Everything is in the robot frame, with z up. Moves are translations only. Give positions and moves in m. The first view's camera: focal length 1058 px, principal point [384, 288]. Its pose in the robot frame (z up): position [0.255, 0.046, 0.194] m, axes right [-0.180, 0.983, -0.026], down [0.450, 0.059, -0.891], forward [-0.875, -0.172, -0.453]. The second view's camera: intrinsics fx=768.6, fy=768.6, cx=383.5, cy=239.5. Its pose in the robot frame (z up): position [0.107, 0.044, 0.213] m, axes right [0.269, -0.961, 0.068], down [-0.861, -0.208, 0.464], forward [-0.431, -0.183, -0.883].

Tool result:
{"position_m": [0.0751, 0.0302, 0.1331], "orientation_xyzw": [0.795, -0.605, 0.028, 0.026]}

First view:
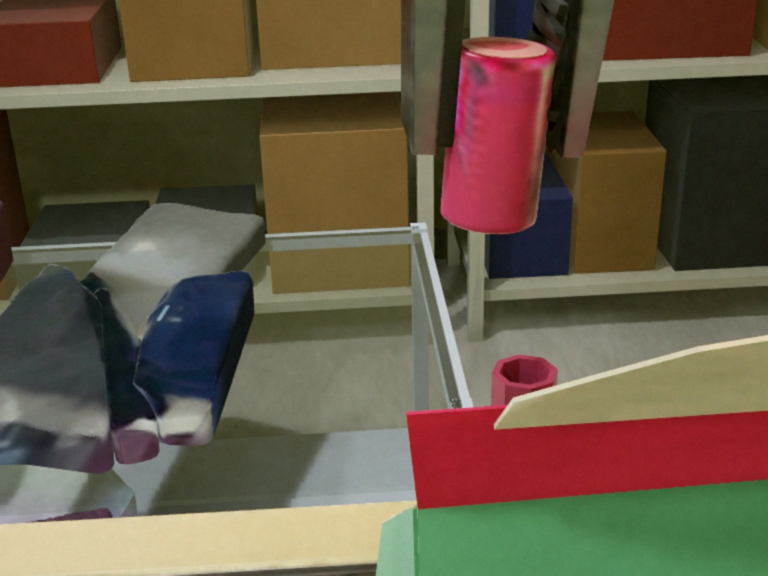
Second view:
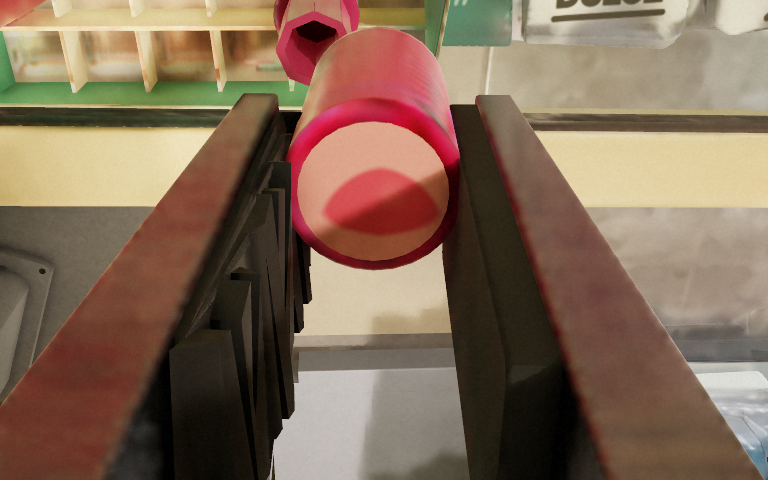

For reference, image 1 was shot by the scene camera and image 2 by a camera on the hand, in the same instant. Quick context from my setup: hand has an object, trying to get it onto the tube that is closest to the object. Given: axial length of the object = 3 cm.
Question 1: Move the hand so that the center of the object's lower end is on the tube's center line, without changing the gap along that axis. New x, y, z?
[0.0701, 0.0375, 0.1331]

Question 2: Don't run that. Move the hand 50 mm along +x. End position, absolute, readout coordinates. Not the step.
[0.1251, 0.0302, 0.1331]
